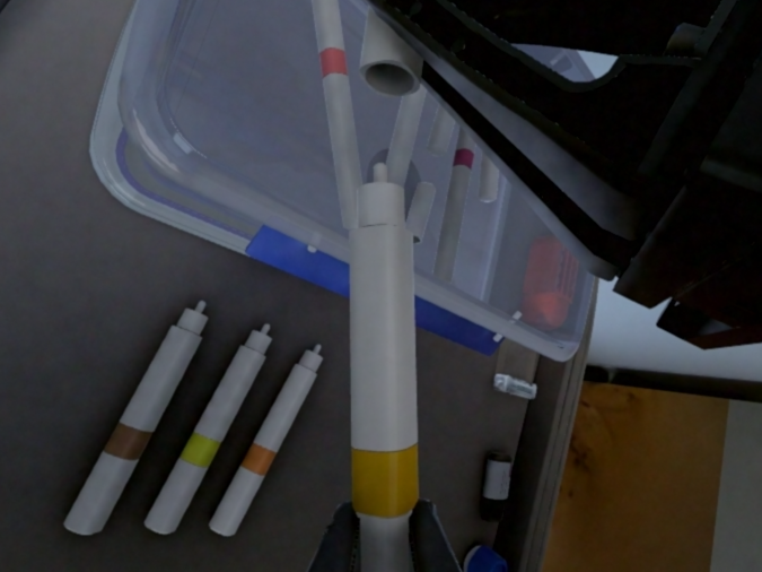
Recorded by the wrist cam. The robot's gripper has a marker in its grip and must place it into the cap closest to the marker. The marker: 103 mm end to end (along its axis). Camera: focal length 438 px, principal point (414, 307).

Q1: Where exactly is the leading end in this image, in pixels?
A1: (380, 163)
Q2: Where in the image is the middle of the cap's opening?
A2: (389, 79)
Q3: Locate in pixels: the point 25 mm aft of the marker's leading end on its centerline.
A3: (382, 276)
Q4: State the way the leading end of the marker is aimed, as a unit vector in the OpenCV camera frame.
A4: [-0.02, -1.00, 0.08]
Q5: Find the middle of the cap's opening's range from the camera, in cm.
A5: 11.0 cm
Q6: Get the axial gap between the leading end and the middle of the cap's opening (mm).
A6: 19.0
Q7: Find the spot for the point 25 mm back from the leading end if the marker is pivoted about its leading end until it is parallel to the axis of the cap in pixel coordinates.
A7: (364, 274)
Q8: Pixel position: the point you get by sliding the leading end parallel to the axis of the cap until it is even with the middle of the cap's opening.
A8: (391, 81)
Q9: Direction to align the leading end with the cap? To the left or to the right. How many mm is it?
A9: 0.4 mm left
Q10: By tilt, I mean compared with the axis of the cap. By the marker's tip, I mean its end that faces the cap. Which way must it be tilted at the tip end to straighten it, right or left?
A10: right
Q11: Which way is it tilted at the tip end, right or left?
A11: left
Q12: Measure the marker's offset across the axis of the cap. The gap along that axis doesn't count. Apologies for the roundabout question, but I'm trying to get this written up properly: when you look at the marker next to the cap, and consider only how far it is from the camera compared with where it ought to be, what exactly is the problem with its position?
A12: It's too far from the camera
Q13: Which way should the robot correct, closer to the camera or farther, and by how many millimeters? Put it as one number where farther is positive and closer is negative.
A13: -0.7 mm
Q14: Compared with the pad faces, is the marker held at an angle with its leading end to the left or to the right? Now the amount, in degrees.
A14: 0°
